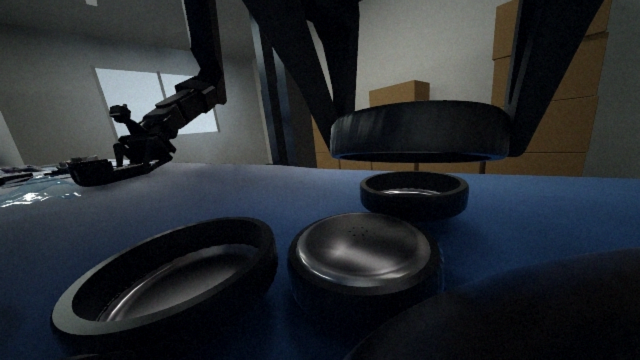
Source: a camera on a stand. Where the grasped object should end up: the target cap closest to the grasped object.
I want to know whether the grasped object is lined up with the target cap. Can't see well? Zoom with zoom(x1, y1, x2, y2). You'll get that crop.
zoom(330, 70, 620, 360)
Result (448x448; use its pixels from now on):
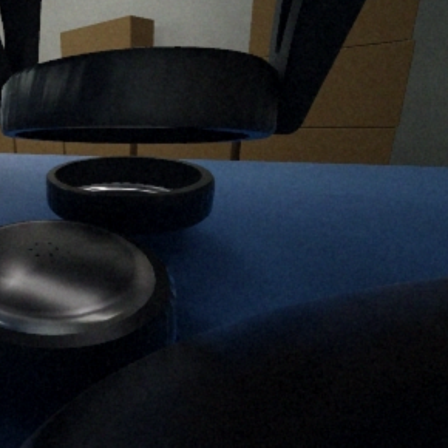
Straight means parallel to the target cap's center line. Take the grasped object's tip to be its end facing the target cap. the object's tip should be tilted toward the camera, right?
no
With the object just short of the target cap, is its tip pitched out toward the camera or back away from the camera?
Out toward the camera
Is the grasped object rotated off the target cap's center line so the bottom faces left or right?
Left
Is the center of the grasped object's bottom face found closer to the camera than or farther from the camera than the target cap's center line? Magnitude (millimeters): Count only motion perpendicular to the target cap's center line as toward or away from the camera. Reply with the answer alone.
Farther, 10.6 mm
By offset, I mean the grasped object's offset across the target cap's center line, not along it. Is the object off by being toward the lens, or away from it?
Away from the lens, 10.6 mm.
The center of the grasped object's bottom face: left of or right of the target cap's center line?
Right
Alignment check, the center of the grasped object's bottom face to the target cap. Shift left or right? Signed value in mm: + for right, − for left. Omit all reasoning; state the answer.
-18.4
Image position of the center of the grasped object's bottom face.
[116, 137]
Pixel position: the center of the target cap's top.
[43, 249]
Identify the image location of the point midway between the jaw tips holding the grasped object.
[120, 130]
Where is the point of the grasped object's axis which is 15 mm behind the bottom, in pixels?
[120, 75]
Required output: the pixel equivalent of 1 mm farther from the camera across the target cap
2.0
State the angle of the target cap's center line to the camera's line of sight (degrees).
62°
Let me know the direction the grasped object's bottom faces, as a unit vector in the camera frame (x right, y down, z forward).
[-0.04, 1.00, 0.04]
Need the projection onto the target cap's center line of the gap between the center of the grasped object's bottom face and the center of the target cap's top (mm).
25.1 mm
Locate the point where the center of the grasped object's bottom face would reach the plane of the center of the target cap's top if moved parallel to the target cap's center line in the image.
[117, 232]
